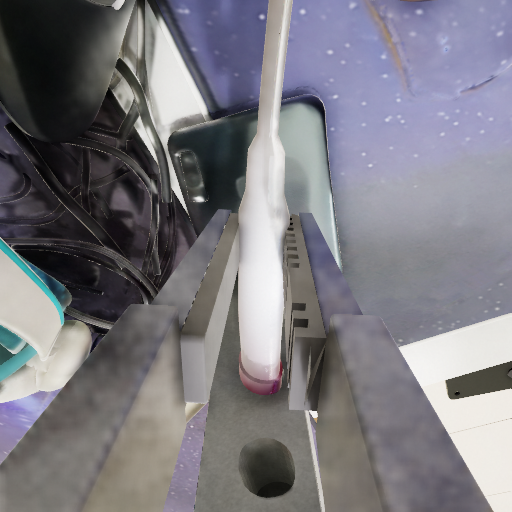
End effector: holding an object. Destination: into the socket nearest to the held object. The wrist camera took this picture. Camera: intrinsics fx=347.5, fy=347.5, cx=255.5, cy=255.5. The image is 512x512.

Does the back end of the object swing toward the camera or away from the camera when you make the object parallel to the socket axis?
Away
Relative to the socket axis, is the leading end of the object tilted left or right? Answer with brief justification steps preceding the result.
Leading end at (260, 375)
50 mm back along its center line: (265, 256)
If it were straight, that would be at (223, 245)
The difference has a component of 36.1 px right
At about 3.67 px/mm, that's 36.1 / 3.67 = 9.8 mm
Its back end leans asin(9.8 / 50) = 11° that way, so its leading end points left
Answer: Left
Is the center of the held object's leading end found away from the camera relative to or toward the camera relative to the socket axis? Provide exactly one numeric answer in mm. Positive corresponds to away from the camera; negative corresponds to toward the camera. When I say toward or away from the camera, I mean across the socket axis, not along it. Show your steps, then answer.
Leading end at (260, 375), socket at (262, 373)
Gap along the axis ≈ 4.3 mm
Pushed straight in, it lands at (263, 384)
Its miss has a component of 10.9 px toward the camera
Scale that way ≈ 2.06 px/mm
Offset = 10.9 / 2.06 = 5.3 mm
Answer: -5.3
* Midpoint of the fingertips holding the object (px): (263, 234)
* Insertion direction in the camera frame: [0.22, 0.88, 0.42]
